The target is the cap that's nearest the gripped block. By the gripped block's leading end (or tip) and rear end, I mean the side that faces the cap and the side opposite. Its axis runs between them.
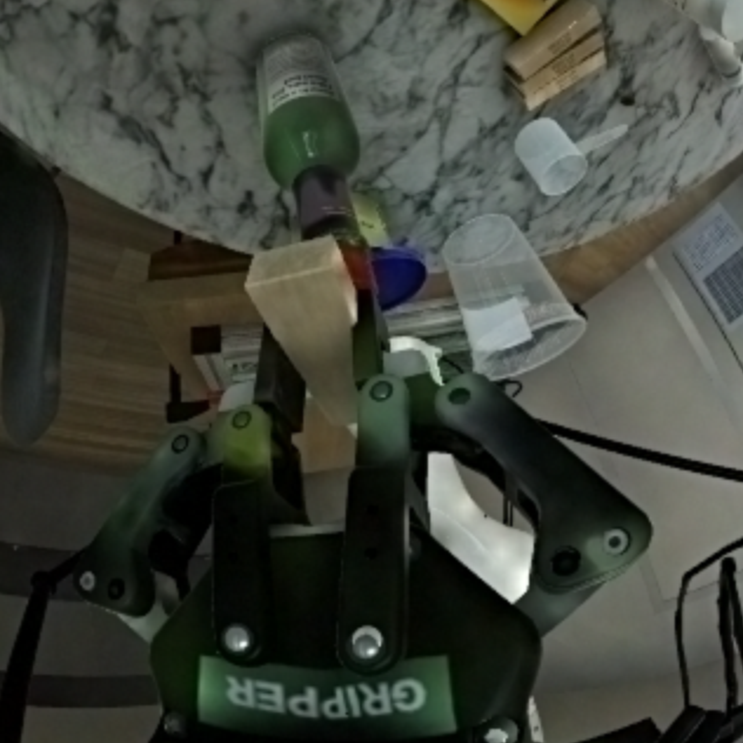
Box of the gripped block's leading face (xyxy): [253, 231, 394, 395]
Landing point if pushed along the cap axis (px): (326, 297)

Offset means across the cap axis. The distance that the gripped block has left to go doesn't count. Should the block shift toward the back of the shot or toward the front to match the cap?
Toward the back

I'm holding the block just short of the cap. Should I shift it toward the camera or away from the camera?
I should shift it away from the camera.
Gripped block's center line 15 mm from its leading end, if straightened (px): (341, 368)

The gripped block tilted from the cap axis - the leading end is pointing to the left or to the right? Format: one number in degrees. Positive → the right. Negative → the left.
9.1

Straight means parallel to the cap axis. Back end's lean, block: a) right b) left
b
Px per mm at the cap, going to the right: 2.8
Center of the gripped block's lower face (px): (332, 328)

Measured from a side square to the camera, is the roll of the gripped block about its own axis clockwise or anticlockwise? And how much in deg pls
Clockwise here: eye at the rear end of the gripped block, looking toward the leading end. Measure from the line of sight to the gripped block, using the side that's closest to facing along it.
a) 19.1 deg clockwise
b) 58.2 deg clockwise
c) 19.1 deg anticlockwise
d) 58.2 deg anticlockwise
c

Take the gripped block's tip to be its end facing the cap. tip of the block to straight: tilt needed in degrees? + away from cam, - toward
-16.6°

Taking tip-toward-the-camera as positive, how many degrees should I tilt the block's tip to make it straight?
16.6 degrees

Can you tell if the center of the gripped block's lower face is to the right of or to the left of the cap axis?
Left

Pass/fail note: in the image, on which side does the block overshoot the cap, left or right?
Left
